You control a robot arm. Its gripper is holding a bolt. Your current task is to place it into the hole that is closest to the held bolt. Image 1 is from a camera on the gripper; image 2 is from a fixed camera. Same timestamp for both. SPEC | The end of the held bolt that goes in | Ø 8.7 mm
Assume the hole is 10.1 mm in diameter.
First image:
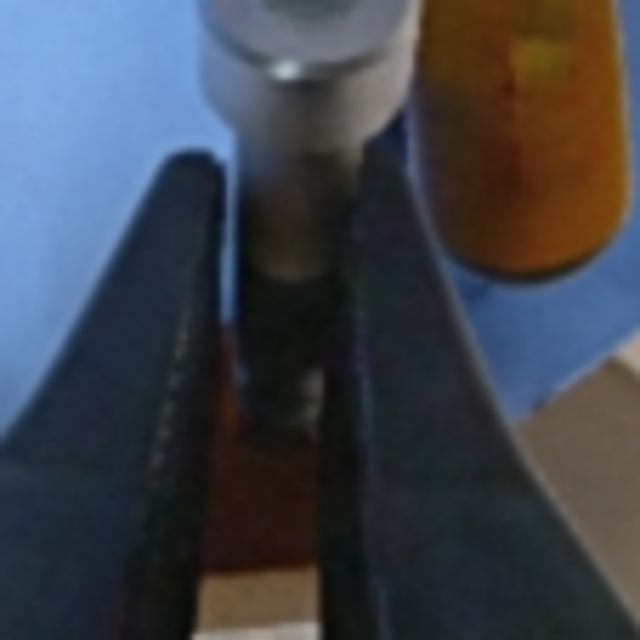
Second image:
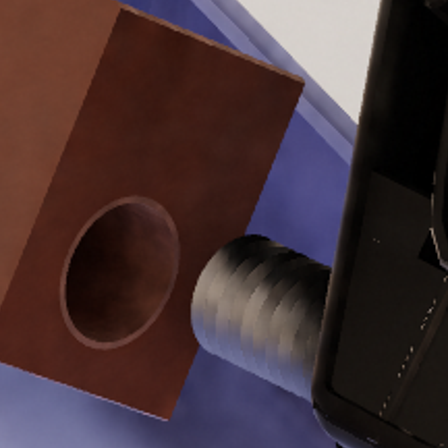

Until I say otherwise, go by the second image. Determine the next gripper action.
Shift the bolt 0.002 m down in the image. Then guide it straight in.
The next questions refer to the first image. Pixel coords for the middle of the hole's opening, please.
[276, 412]
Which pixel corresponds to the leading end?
[279, 389]
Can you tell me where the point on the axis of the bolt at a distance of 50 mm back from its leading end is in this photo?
[304, 49]
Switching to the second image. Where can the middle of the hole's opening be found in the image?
[120, 272]
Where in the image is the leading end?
[232, 292]
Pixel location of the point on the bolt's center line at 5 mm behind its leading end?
[281, 315]
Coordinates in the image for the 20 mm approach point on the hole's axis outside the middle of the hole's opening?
[318, 359]
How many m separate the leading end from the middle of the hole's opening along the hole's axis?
0.010 m
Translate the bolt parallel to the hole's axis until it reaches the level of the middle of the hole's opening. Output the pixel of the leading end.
[132, 249]
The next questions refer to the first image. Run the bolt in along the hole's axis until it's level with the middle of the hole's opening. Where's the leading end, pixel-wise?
[276, 428]
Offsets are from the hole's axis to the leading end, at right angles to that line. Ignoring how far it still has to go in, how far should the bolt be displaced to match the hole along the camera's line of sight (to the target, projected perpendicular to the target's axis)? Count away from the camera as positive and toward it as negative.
+2 mm
